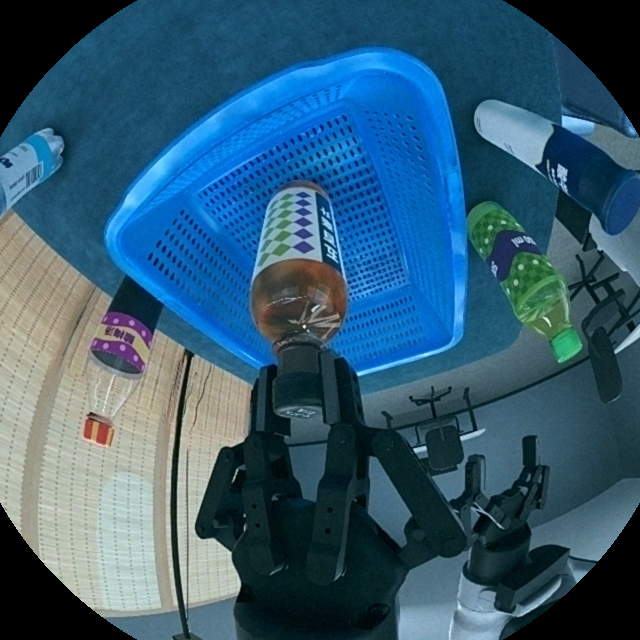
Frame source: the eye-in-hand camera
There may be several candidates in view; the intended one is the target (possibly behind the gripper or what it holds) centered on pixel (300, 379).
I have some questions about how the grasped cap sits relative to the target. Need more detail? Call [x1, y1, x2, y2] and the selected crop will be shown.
[250, 340, 350, 440]
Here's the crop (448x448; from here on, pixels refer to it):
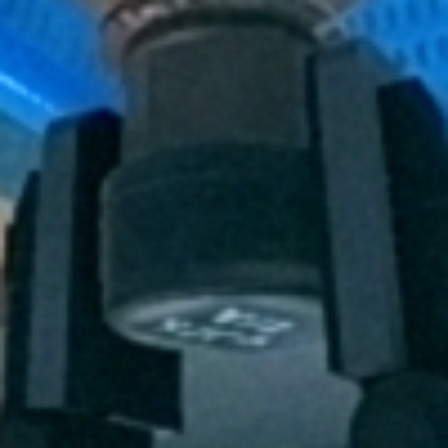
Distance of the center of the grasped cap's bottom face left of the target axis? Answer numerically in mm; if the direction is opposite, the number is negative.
-1
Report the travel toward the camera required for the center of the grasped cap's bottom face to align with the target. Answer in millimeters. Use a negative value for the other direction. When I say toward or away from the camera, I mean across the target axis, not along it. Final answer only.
-3
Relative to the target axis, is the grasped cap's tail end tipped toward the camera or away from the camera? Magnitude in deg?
away, 1°
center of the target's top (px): x=224, y=179
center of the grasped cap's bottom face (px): x=231, y=191
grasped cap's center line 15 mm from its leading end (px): x=235, y=315
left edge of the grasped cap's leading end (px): x=102, y=192
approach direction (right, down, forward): [-0.06, -0.80, 0.59]
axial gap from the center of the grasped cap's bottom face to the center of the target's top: 3 mm
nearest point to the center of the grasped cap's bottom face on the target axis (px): x=225, y=201
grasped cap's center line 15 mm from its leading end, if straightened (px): x=235, y=314
